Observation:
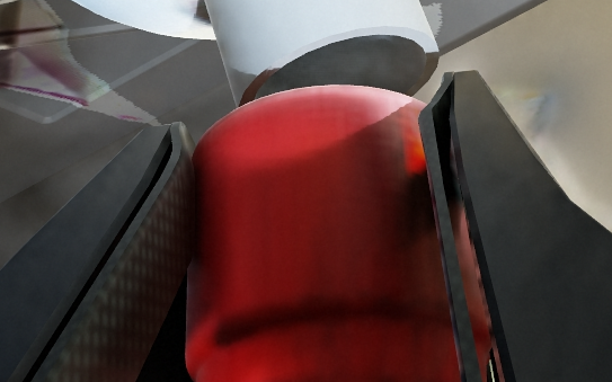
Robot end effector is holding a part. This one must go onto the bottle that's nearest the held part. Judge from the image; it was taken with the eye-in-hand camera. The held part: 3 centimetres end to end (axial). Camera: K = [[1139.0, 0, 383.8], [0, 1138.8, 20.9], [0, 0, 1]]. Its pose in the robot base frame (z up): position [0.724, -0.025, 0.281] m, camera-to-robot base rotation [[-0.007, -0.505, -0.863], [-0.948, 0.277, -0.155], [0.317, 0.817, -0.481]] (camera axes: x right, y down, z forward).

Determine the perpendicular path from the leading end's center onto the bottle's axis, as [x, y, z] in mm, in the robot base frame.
[-0.3, -3.5, 0.0]

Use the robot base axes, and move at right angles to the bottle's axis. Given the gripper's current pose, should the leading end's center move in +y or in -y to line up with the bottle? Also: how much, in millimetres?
-y, 3.5 mm

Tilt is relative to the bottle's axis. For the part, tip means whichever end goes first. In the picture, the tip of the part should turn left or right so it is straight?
left

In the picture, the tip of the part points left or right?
right

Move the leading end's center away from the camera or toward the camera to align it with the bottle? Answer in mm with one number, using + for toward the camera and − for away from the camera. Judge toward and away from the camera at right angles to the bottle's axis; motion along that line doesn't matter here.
-0.6

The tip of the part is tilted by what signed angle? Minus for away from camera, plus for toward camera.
-8°

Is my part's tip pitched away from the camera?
Yes.

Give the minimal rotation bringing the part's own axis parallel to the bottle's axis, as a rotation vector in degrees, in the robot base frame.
[14, -6, 0]

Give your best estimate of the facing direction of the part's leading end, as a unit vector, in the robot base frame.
[-0.10, -0.24, -0.97]

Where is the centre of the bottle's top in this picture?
[341, 86]

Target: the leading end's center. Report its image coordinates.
[328, 152]

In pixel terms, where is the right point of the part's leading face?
[463, 133]

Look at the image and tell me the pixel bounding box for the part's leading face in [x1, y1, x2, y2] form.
[191, 77, 463, 215]

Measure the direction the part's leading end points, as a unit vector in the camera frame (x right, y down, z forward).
[-0.08, -0.80, 0.59]

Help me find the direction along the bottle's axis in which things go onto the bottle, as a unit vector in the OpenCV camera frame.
[-0.32, -0.82, 0.48]

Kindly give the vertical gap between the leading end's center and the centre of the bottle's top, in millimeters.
7.1 mm

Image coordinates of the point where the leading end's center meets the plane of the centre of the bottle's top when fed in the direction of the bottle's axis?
[309, 94]
